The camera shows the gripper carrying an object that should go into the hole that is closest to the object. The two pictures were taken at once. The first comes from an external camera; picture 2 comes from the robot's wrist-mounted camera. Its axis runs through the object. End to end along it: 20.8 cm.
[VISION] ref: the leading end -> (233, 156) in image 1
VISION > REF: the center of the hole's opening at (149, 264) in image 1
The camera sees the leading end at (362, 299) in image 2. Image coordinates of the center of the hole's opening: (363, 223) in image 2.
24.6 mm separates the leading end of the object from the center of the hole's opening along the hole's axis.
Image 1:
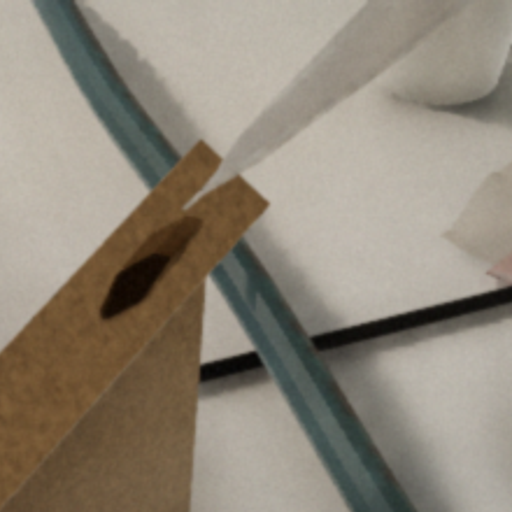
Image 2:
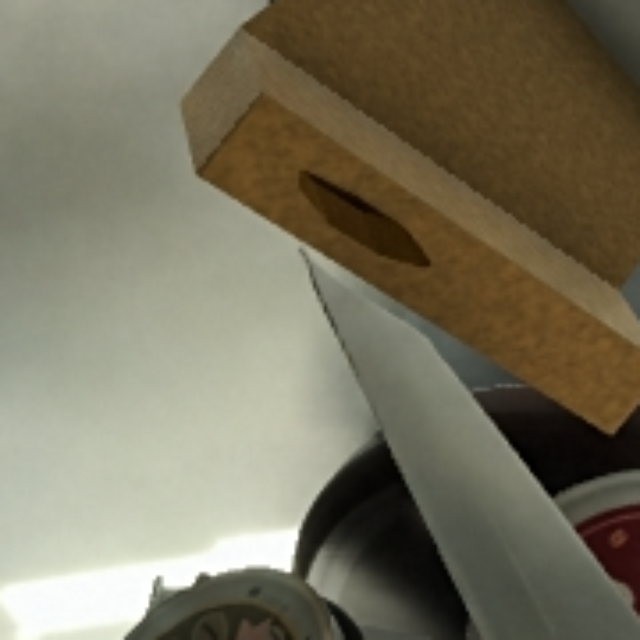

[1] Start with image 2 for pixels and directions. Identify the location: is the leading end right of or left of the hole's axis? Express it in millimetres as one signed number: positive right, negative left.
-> -2.8

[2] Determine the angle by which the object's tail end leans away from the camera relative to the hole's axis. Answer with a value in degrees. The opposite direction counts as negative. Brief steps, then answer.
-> Leading end at (362, 299)
50 mm back along its center line: (485, 517)
If it were straight, that would be at (457, 551)
The difference has a component of 21.1 px towards the camera
At about 10.99 px/mm, that's 21.1 / 10.99 = 1.9 mm
Its tail end leans asin(1.9 / 50) = 2° that way, so its leading end points away from the camera
=> -2

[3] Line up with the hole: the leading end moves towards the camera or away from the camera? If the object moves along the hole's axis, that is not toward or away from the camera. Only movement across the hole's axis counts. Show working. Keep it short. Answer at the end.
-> Image 2: leading end at (362, 299), hole at (363, 223)
Image 1: leading end at (233, 156), hole at (149, 264)
Let g be the gap along the axis, d the offset away from image 2's camera, and s the offset to the right in image 2
s ≈ -2.8 mm
In image 2 it looks 6.9 mm out along the axis: 0.38 g + 0.93 d + 0.02 s = 6.9
In image 1 it looks 13.3 mm out along the axis: 0.4 g - 0.74 d - 0.53 s = 13.3
Solving: g = 24.7 mm, d = -2.6 mm
=> away
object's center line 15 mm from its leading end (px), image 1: (298, 99)
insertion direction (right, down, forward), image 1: [-0.31, 0.19, 0.93]
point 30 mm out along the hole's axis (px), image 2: (408, 333)
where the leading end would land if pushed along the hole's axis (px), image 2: (330, 211)
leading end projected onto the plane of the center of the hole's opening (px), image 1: (163, 237)
